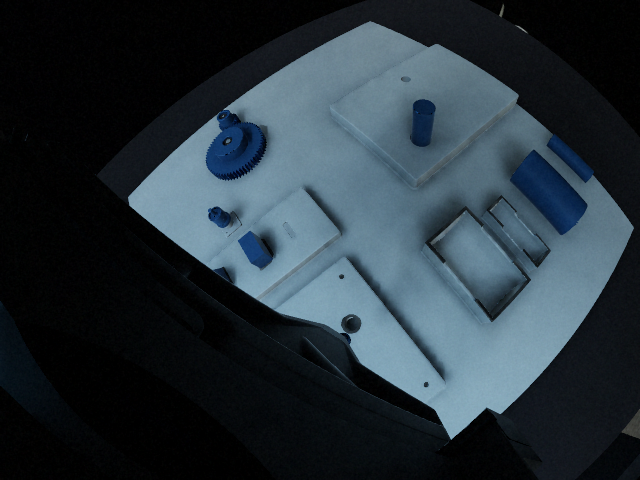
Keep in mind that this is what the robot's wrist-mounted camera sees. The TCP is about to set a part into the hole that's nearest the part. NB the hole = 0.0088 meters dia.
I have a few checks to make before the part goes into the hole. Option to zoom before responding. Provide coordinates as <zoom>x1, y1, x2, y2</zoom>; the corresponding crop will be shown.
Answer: <zoom>300, 300, 400, 400</zoom>
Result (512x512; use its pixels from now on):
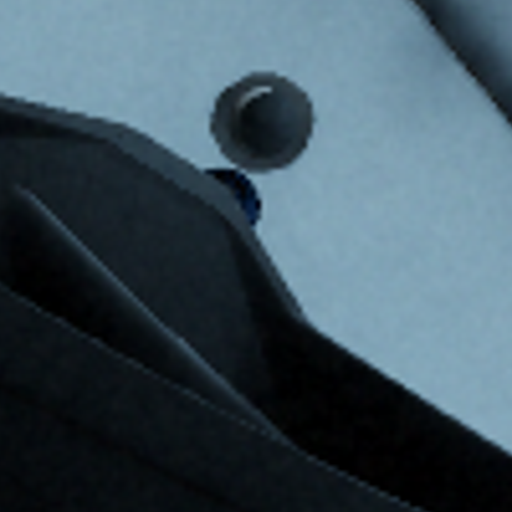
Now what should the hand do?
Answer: Tilt the part's tail end 15 degrees right and 2 degrees toward the top of the picture, pivoting on its leading end. Shift the part 9.0 mm toward the top of the picture. Then push it straight in.
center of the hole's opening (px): (262, 122)
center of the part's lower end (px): (224, 205)
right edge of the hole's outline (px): (297, 121)
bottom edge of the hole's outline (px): (262, 158)
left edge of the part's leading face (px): (188, 205)
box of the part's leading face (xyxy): [189, 167, 261, 244]
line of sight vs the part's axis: 25 degrees
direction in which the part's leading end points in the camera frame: [0.48, 0.24, 0.84]
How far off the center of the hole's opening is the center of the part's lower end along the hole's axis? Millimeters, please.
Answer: Unclear when looking along the axis: about 22 to 41 mm. A side view would settle it.
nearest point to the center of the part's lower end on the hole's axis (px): (219, 118)
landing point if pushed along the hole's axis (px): (267, 194)
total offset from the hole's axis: 9.0 mm
